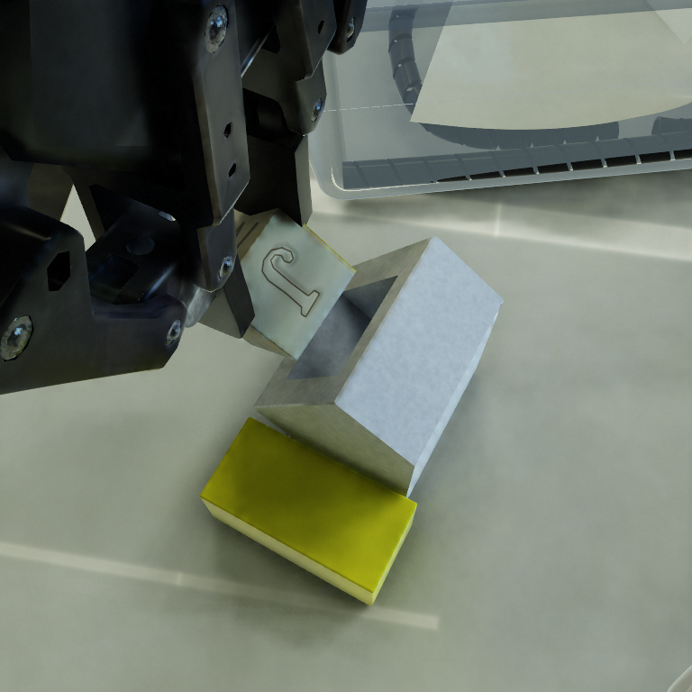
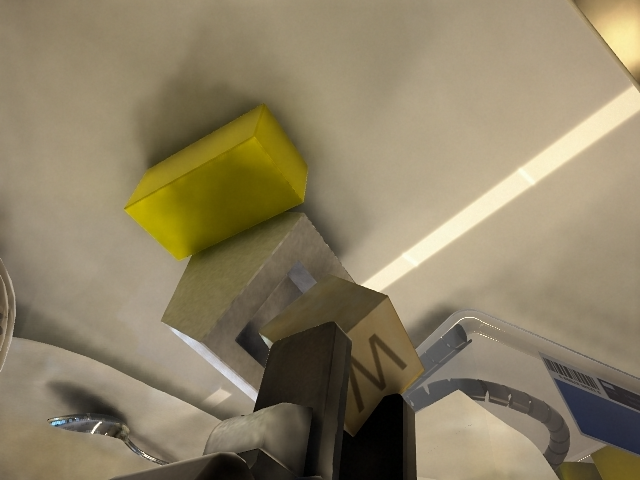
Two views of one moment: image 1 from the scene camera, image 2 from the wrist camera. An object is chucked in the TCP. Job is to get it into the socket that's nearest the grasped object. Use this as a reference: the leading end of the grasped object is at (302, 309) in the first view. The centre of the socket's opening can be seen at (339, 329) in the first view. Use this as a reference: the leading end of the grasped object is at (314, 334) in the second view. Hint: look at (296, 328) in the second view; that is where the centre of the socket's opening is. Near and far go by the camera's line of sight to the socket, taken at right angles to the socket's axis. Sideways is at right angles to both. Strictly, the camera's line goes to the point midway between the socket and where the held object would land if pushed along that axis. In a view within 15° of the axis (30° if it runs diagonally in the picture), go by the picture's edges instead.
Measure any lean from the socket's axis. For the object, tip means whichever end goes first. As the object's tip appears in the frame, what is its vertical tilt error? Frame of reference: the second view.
Tip tilted up
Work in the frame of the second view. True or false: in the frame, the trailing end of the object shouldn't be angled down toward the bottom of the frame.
True
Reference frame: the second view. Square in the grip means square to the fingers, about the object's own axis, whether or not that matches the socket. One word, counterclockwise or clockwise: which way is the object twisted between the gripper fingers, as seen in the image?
clockwise
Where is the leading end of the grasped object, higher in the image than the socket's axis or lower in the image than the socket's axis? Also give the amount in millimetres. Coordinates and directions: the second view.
higher, 0.3 mm
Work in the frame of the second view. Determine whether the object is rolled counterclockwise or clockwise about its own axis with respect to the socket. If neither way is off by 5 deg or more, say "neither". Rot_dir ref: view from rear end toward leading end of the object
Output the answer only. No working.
clockwise
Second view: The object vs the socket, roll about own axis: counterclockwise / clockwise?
clockwise
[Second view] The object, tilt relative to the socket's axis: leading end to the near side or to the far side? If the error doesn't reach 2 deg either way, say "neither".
far side
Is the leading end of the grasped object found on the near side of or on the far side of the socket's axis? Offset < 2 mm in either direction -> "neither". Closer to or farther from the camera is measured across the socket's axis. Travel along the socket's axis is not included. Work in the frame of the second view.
near side
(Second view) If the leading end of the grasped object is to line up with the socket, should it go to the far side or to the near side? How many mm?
far side, 3.1 mm
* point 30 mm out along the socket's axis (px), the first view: (261, 265)
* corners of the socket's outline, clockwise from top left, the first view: (340, 292), (399, 273), (338, 375), (283, 381)
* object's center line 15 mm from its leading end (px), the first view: (265, 278)
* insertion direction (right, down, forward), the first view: [0.72, 0.60, 0.35]
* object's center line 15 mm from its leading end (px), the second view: (340, 351)
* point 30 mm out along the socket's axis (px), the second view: (357, 351)
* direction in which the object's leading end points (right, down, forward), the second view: [-0.53, -0.17, 0.83]
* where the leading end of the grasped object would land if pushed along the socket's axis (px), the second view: (290, 325)
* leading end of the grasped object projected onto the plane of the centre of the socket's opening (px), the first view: (335, 337)
